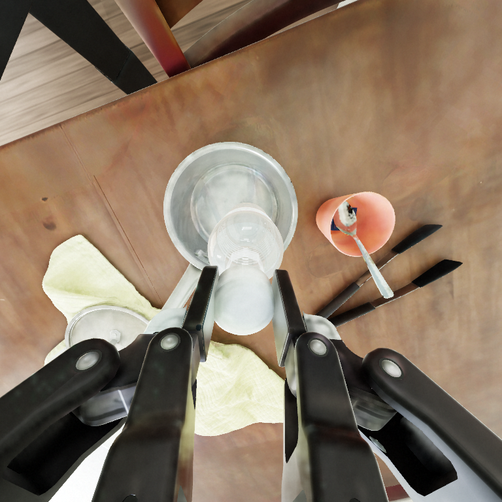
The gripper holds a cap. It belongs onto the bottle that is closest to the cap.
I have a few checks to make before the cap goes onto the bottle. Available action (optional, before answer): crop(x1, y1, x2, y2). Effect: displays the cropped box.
crop(190, 230, 300, 340)
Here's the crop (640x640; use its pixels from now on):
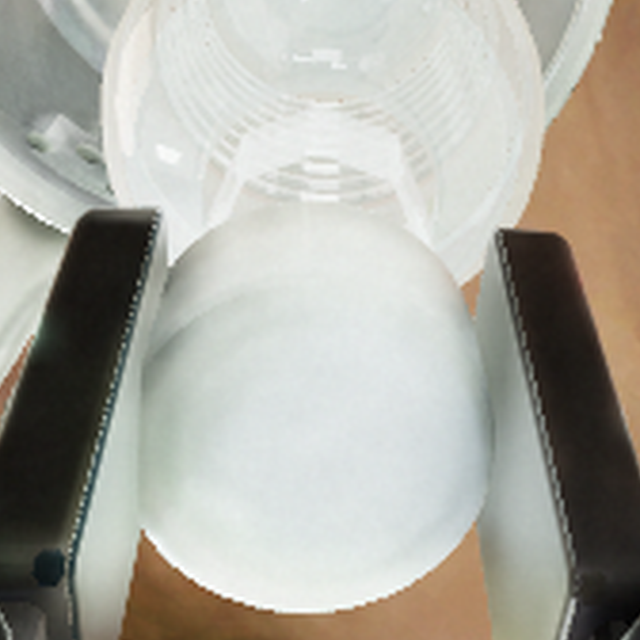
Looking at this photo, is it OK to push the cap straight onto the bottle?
No. Shift the cap 0.0016 m closer to the camera. Then slide it straight on.
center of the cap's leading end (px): [308, 355]
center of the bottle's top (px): [317, 251]
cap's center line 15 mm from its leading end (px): [307, 446]
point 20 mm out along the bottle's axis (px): [313, 340]
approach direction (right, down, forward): [-0.01, -0.29, 0.96]
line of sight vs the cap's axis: 27.3 deg
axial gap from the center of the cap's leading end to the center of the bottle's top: 0.0199 m
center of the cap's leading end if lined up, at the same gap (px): [313, 339]
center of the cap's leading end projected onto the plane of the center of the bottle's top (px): [313, 264]
